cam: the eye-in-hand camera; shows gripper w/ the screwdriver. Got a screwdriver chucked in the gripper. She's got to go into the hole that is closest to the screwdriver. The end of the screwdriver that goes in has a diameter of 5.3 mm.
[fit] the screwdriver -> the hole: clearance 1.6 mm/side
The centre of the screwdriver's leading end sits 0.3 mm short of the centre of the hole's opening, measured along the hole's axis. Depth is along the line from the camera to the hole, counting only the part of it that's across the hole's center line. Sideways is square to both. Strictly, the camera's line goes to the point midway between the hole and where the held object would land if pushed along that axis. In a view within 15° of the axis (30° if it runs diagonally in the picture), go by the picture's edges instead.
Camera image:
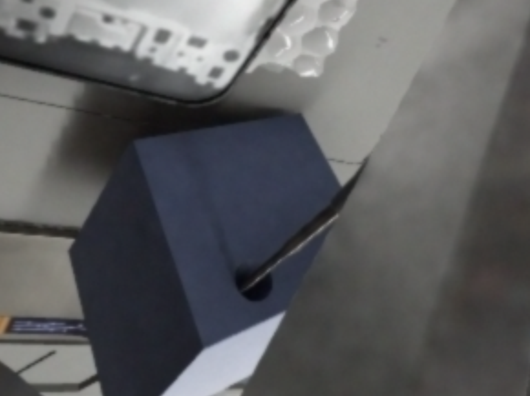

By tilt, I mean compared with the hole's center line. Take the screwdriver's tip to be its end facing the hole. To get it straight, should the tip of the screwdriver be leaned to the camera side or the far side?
Lean it 11° to the far side.
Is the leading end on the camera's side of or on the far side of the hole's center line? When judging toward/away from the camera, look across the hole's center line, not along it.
camera's side
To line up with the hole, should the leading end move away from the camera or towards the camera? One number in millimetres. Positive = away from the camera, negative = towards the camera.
4.0
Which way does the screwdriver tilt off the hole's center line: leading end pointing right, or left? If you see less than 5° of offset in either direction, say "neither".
left
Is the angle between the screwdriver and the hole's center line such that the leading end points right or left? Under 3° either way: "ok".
left
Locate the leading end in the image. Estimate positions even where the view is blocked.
(239, 289)
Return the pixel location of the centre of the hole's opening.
(253, 279)
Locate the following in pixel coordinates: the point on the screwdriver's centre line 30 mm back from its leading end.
(338, 206)
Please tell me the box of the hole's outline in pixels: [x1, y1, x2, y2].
[234, 259, 272, 301]
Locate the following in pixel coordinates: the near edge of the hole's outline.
(241, 294)
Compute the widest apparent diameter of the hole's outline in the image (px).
44 px
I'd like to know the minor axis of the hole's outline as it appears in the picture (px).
36 px
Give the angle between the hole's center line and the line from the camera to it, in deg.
36°
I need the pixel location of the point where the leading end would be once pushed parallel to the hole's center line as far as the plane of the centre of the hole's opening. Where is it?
(239, 290)
